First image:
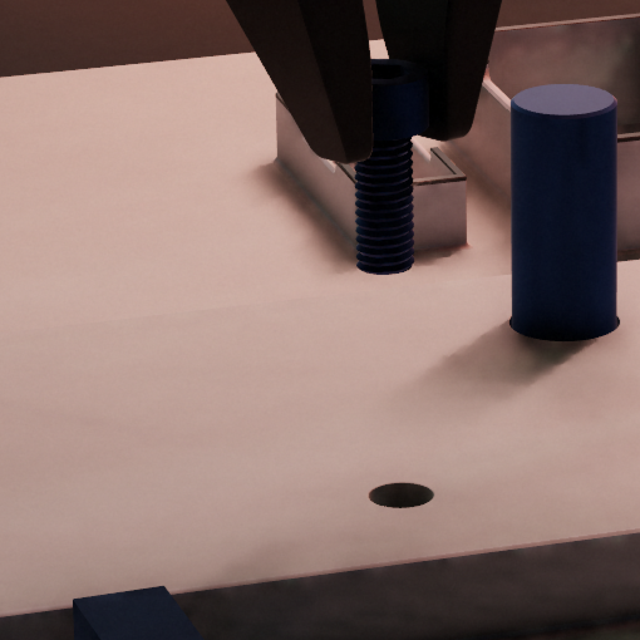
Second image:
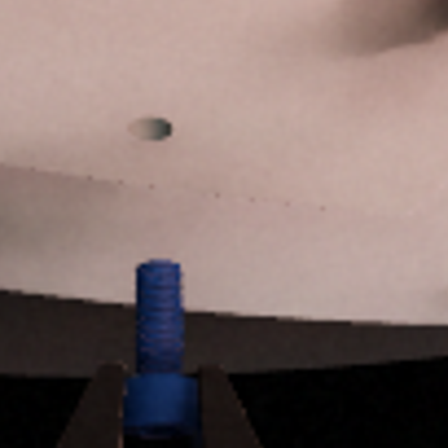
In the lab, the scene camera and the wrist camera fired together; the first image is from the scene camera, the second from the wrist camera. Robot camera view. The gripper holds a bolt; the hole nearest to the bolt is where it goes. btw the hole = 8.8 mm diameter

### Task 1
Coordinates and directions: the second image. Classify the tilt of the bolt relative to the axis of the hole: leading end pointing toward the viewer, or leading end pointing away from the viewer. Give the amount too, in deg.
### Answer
0°
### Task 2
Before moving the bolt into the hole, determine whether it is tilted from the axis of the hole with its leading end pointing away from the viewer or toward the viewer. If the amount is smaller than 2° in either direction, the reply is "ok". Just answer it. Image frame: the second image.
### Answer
ok
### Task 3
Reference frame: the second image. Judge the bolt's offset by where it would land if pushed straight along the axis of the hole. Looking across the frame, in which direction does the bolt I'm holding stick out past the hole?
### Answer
To the right.
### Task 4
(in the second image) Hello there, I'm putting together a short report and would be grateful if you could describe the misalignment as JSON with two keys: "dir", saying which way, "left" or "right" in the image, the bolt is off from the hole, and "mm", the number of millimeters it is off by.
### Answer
{"dir": "right", "mm": 1.6}
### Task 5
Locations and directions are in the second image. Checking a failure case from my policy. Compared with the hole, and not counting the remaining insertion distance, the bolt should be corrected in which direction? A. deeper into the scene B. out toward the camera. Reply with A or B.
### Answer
A
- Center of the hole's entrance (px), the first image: (401, 494)
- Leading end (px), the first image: (385, 266)
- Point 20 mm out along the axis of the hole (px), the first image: (399, 361)
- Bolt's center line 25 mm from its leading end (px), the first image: (382, 94)
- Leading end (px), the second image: (159, 269)
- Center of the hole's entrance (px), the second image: (149, 129)
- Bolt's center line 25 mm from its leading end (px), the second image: (159, 410)
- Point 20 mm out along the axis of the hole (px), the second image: (149, 220)
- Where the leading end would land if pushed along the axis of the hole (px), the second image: (157, 114)
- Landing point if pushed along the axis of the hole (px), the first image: (388, 480)
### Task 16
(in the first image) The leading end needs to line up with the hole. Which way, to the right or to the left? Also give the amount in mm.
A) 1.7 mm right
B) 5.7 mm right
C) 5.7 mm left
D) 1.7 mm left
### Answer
A
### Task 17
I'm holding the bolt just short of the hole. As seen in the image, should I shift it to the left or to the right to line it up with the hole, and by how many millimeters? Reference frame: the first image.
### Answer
To the right, 1.7 mm
